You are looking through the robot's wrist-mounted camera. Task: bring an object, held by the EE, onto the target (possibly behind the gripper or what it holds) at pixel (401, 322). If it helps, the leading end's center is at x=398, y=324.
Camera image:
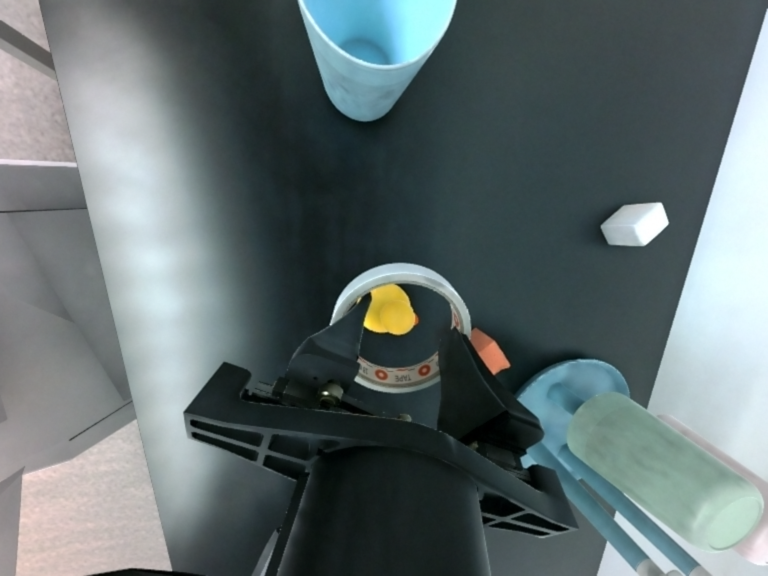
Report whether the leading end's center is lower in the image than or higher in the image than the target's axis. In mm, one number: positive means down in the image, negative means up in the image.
-6

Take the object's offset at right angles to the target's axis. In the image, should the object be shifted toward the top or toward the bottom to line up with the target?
Toward the bottom

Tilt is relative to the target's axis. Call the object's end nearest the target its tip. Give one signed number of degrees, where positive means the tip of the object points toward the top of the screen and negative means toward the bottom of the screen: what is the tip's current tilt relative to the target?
11

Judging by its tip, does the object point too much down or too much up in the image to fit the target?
up

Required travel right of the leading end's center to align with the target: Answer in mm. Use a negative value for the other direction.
7

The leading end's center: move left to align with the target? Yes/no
No
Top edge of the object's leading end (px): x=400, y=262
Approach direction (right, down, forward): [-0.18, -0.22, 0.96]
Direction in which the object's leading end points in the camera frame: [-0.04, -0.40, 0.92]
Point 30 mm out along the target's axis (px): x=413, y=338
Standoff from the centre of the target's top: 17 mm
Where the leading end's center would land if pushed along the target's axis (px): x=392, y=316
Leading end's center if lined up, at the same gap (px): x=408, y=331
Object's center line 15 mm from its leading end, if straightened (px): x=403, y=333
